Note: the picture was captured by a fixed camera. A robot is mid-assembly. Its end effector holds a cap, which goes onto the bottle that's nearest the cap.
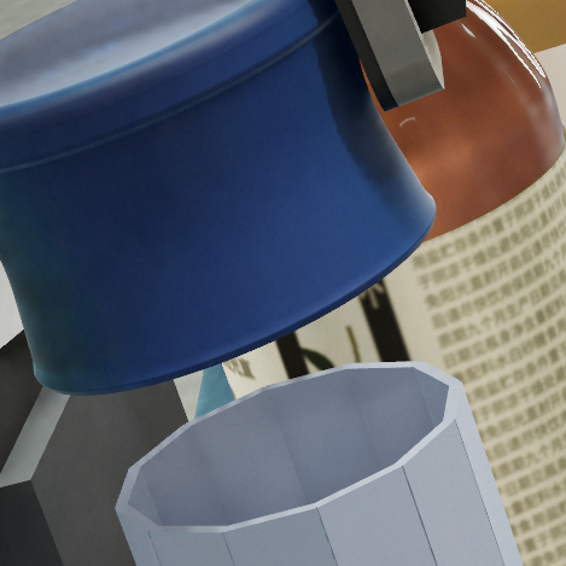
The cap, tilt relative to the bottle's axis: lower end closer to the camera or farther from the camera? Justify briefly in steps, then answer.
Lower end at [238, 292]
30 mm back along its center line: [126, 42]
If it were straight, that would be at [147, 38]
The difference has a component of 4.2 px farther from the camera
At about 2.41 px/mm, that's 4.2 / 2.41 = 1.7 mm
Its top leans asin(1.7 / 30) = 3° that way, so its lower end points closer to the camera
Answer: closer

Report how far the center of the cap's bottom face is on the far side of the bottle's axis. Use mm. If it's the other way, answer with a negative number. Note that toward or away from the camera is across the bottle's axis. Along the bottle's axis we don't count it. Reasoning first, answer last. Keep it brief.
Lower end at [238, 292], bottle at [289, 444]
Gap along the axis ≈ 17.3 mm
Pushed straight on, it lands at [288, 432]
Its miss has a component of 11.1 px farther from the camera
Scale that way ≈ 3.28 px/mm
Offset = 11.1 / 3.28 = 3.4 mm
Answer: 3.4

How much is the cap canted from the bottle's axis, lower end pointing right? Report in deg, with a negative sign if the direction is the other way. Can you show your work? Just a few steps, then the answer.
Lower end at [238, 292]
30 mm back along its center line: [126, 42]
If it were straight, that would be at [147, 38]
The difference has a component of 21.2 px left
At about 9.55 px/mm, that's 21.2 / 9.55 = 2.2 mm
Its top leans asin(2.2 / 30) = 4° that way, so its lower end points right
Answer: 4

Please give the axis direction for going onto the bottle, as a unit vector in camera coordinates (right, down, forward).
[0.27, 0.90, 0.35]

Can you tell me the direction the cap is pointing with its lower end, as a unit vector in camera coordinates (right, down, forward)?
[0.35, 0.89, 0.30]
